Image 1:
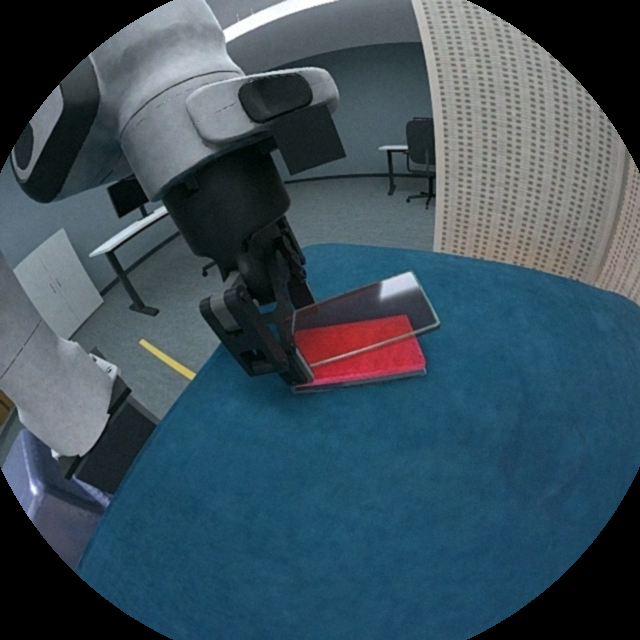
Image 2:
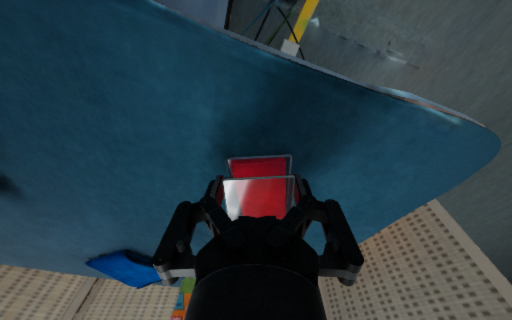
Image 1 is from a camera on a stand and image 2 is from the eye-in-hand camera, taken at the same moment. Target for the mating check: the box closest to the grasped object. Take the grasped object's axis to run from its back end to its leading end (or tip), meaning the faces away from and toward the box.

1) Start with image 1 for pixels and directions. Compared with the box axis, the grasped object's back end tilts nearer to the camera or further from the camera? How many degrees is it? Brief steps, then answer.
Leading end at [357, 319]
10 mm back along its center line: [353, 311]
If it were straight, that would be at [356, 311]
The difference has a component of 0.1 px further from the camera
At about 0.79 px/mm, that's 0.1 / 0.79 = 0.1 mm
Its back end leans asin(0.1 / 10) = 1° that way, so its leading end points nearer to the camera
Final answer: 1° further
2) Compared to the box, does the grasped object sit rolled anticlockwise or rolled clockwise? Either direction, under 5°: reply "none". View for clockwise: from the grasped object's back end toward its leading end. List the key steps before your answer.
Across its leading end, its midline runs from [293, 341] to [425, 295]
Matched to the box, that would run from [293, 342] to [425, 294]
So it's rolled about 1° clockwise
Final answer: none
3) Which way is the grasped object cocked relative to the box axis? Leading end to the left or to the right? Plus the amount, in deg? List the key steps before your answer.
Leading end at [357, 319]
10 mm back along its center line: [353, 311]
If it were straight, that would be at [356, 311]
The difference has a component of 3.3 px to the left
At about 1.2 px/mm, that's 3.3 / 1.2 = 2.8 mm
Its back end leans asin(2.8 / 10) = 16° that way, so its leading end points to the right
Final answer: 16° right
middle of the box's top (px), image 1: [355, 345]
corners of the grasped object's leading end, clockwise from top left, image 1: [296, 314], [411, 271], [443, 327], [290, 376]
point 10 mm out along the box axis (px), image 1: [355, 338]
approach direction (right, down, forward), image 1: [0.16, 0.73, 0.66]
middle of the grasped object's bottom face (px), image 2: [261, 218]
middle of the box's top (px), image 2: [261, 195]
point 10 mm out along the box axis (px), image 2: [261, 201]
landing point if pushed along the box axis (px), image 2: [261, 197]
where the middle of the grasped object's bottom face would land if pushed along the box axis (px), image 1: [359, 345]
